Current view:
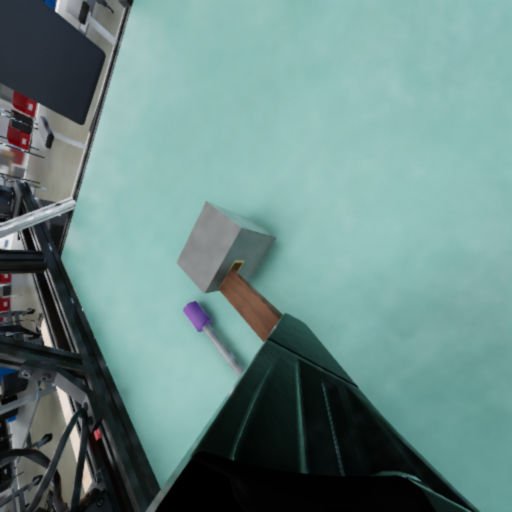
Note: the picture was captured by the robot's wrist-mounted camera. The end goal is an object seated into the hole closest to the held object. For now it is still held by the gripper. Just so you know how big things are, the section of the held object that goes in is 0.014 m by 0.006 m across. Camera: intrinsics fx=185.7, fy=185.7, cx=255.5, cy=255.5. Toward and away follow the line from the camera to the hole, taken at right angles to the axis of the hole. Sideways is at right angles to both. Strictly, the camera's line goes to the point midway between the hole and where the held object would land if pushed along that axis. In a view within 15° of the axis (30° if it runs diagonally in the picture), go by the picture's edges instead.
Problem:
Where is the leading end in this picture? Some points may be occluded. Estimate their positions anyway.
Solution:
(226, 279)

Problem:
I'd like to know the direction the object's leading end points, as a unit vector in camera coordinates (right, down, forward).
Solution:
[-0.69, -0.57, 0.45]

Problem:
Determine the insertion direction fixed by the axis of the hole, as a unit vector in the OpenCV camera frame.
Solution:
[-0.70, -0.57, 0.43]

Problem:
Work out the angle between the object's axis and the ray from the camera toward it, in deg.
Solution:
62 degrees

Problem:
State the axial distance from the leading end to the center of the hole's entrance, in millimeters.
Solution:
1.8 mm

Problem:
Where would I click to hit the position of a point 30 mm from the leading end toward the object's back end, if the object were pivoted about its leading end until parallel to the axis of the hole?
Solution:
(265, 317)

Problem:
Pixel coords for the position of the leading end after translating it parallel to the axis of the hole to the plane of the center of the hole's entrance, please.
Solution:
(224, 277)

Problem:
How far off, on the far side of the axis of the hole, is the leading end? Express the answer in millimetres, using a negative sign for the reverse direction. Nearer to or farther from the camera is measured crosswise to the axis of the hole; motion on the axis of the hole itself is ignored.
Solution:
-3.7

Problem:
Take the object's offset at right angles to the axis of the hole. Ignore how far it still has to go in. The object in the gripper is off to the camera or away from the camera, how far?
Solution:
To the camera, 3.7 mm.

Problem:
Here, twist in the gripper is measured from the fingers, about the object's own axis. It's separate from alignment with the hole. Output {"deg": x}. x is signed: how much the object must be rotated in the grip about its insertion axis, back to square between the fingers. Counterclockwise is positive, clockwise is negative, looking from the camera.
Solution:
{"deg": 10}

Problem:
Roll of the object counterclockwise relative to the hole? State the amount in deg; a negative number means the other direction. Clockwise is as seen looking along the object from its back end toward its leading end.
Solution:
-6

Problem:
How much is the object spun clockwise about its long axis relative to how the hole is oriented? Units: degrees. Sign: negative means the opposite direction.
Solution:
6

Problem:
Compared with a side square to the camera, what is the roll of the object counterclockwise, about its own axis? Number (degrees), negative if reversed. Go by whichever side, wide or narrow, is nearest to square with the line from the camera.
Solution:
24

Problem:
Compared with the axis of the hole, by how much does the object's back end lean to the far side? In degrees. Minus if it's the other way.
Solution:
-1

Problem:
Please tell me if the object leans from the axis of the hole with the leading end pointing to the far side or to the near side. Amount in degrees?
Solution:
Far side, 1 degree

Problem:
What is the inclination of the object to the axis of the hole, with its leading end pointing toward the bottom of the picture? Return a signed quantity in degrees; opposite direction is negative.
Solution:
-1
